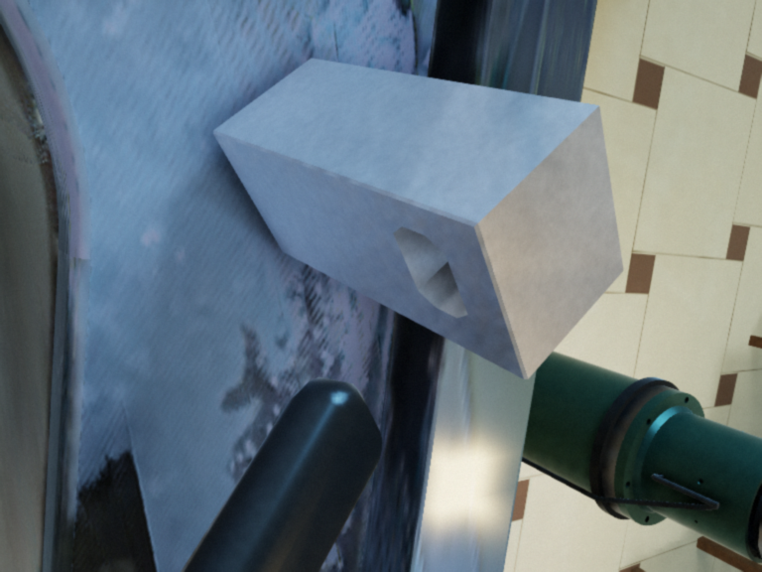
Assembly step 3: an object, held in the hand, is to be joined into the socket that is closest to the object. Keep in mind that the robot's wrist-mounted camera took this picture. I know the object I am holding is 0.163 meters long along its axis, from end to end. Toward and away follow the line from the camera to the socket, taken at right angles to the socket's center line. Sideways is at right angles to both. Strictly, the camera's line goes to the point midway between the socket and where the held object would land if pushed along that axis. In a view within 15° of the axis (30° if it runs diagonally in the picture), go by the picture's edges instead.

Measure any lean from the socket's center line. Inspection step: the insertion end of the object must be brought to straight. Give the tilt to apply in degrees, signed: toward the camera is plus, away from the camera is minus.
15°

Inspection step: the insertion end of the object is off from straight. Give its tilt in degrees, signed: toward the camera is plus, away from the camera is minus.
-15°

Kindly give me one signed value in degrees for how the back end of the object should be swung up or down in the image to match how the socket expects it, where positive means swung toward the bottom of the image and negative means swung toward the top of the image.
-12°

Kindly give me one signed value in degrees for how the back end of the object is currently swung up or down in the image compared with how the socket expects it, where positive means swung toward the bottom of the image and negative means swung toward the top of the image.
+12°

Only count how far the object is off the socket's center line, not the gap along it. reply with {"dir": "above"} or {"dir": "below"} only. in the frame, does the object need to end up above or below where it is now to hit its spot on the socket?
{"dir": "above"}

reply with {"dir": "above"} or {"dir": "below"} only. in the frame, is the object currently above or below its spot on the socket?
{"dir": "below"}

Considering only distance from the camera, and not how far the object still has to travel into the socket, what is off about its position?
It is too close to the camera

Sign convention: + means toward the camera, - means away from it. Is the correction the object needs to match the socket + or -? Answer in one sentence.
The correction is -.
